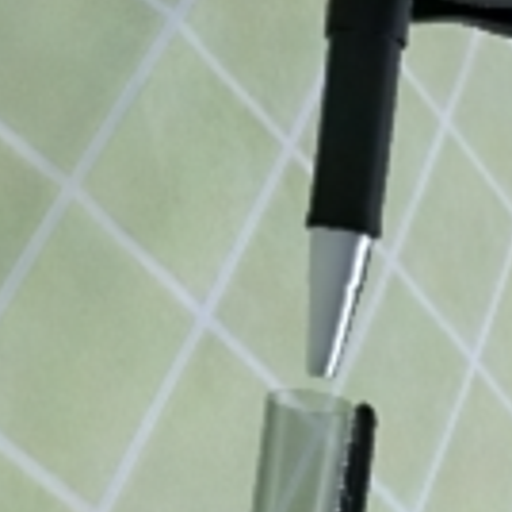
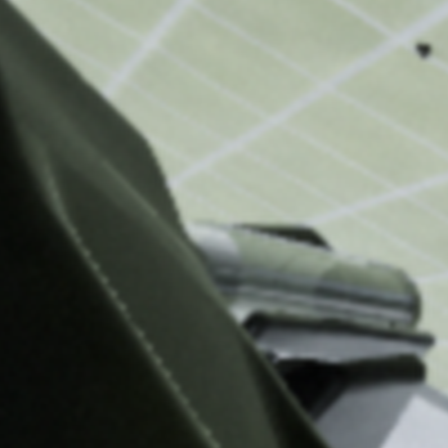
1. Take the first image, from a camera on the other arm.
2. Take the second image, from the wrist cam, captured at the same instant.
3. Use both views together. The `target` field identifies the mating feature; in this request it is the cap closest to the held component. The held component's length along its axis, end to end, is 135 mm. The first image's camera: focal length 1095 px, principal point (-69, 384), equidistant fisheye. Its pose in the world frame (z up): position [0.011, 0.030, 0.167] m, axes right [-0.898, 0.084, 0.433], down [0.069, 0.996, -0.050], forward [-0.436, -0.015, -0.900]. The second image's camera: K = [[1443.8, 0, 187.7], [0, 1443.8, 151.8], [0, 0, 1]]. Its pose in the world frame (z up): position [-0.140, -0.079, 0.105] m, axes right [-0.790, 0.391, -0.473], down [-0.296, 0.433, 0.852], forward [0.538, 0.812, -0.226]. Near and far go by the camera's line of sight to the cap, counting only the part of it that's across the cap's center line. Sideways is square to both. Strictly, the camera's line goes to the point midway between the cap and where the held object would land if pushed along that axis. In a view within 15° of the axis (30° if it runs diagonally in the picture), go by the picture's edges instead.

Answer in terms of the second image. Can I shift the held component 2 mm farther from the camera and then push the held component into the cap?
No. Swing the held component's rear end 4° down in the image and 10° farther from the camera, pivoting on its leading end. Then make that move, and push it straight in.
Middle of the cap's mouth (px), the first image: (310, 400)
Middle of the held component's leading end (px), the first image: (320, 376)
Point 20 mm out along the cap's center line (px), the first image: (332, 211)
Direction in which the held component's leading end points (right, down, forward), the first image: [-0.15, 0.98, 0.10]
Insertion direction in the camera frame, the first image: [-0.05, 0.97, 0.25]
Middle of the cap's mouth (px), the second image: (198, 273)
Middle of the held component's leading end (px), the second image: (200, 272)
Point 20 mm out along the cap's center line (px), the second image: (69, 251)
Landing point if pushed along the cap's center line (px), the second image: (214, 274)
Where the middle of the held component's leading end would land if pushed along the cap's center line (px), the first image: (317, 398)
